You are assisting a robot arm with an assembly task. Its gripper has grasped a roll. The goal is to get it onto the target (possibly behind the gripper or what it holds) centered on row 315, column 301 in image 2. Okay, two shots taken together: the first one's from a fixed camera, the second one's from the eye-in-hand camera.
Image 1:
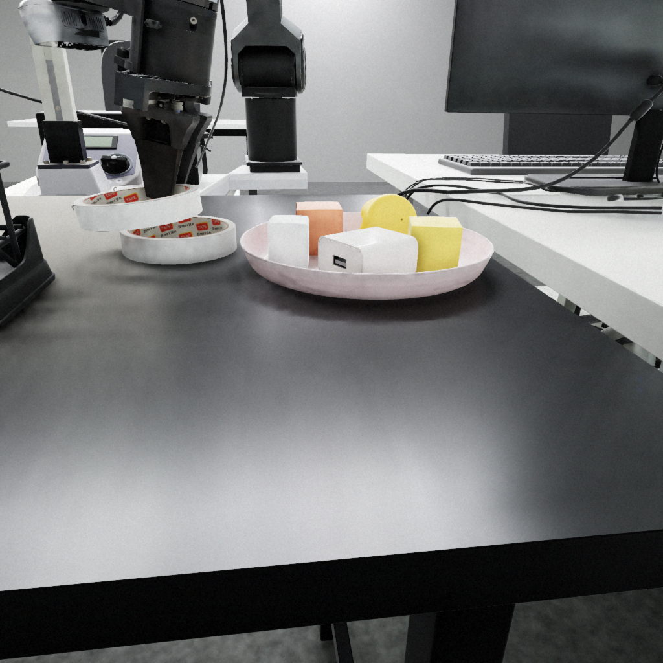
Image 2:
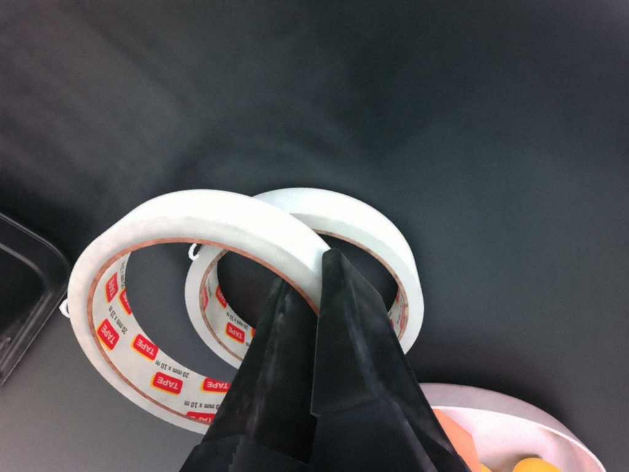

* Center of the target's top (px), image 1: (178, 226)
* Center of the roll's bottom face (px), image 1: (143, 217)
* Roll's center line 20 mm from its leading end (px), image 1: (137, 191)
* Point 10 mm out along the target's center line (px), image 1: (177, 213)
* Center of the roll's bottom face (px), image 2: (228, 310)
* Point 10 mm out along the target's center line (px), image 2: (299, 335)
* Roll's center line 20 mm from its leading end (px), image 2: (206, 353)
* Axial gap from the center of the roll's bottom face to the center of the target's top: 9.3 mm
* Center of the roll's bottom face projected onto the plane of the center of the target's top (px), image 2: (234, 292)
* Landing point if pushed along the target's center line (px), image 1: (144, 229)
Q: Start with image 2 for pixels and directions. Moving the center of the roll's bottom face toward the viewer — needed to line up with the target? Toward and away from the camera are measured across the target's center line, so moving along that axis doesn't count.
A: No
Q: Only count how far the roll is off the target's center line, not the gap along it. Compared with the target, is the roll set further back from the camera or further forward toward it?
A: Further forward
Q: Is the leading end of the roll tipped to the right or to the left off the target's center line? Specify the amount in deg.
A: Right, 5°
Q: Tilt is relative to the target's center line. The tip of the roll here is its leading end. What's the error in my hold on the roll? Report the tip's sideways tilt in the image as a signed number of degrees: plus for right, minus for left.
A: 5°
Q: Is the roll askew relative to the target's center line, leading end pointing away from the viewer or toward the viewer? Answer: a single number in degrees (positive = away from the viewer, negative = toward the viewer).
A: 3
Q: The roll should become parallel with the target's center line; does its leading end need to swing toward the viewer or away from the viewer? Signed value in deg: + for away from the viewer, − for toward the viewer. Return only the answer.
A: -3
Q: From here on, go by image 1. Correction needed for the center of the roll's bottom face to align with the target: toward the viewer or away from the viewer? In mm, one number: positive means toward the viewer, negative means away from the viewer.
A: -4.8
